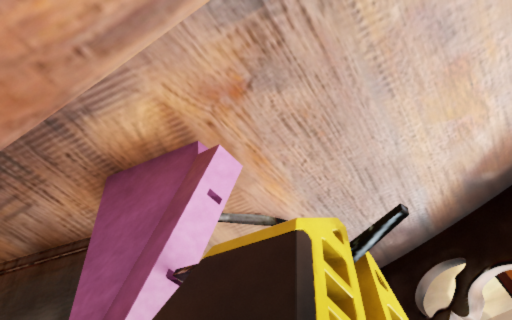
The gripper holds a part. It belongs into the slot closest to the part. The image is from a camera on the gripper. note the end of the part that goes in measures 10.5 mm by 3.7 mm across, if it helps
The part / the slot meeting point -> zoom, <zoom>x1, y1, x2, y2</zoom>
<zoom>130, 220, 230, 320</zoom>
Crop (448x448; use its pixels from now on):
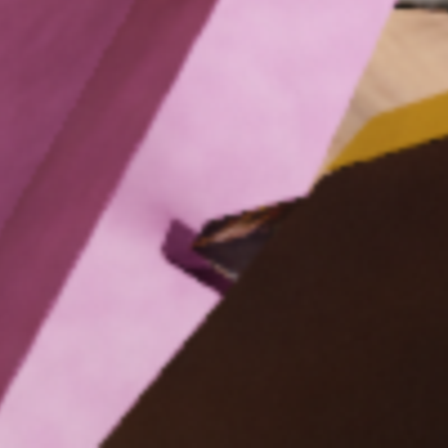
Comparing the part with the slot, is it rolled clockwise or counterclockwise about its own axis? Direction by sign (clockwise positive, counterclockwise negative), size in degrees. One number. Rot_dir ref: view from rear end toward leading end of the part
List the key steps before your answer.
Across its leading end, its midline runs from (216, 268) to (233, 242)
Matched to the slot, that would run from (217, 269) to (231, 241)
So it's rolled about 6° clockwise
Final answer: 6
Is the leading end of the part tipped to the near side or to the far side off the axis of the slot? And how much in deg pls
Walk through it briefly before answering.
If it were straight, the part would be seen about 32° from end-on
It's seen about 26° from end-on
Its rear end leans 32 - 26 = 6° to the near side, so its leading end points to the far side
Final answer: 6° to the far side
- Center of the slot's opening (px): (201, 258)
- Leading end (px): (224, 255)
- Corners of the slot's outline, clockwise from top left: (174, 216), (245, 263), (227, 300), (155, 254)
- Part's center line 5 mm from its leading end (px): (243, 253)
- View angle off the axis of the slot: 31°
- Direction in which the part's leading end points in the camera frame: [-0.60, 0.29, 0.74]
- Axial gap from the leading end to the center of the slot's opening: 4.4 mm
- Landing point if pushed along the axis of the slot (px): (205, 256)
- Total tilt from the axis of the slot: 6°
